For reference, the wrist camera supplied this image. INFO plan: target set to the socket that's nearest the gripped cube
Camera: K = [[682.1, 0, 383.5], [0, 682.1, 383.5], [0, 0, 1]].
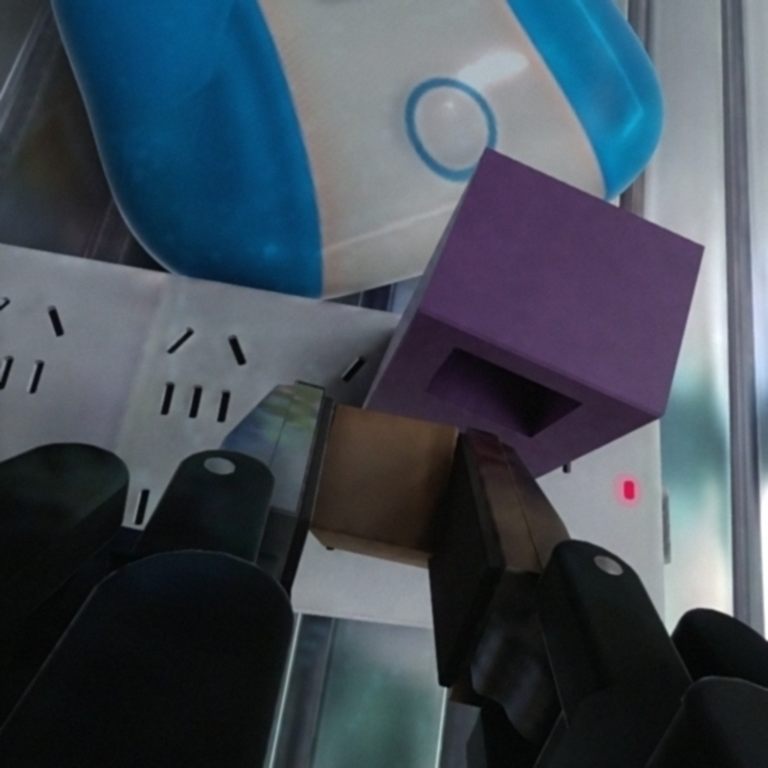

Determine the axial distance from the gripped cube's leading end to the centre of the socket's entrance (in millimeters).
9.8 mm

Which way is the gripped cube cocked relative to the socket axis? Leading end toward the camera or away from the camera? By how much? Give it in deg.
toward, 1.3°

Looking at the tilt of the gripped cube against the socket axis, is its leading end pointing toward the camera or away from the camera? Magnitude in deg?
toward, 1.3°

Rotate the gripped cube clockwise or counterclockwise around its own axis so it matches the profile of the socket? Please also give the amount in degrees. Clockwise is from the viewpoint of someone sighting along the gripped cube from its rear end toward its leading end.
clockwise, 14.0°

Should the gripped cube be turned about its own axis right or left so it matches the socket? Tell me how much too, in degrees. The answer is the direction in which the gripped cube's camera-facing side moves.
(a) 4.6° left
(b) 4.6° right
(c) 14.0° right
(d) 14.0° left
c

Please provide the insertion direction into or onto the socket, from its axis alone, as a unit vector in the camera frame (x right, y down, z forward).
[0.36, -0.86, 0.36]

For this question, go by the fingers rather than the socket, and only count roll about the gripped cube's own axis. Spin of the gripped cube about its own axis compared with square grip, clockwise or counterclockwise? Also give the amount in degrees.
counterclockwise, 14.0°

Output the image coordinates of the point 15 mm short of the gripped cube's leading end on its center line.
(378, 521)

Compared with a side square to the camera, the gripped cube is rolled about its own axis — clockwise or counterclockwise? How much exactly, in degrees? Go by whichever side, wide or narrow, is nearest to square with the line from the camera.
counterclockwise, 6.0°

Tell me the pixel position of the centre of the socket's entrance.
(496, 396)

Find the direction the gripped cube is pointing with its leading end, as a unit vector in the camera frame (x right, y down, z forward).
[0.22, -0.91, 0.36]

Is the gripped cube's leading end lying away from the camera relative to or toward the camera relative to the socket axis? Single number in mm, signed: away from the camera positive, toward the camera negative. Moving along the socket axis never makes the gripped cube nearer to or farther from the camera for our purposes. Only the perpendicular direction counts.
6.2

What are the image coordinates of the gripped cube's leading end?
(398, 433)

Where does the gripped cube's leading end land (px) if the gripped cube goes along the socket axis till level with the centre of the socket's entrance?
(418, 383)

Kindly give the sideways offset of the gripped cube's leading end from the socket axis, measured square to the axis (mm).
14.3 mm
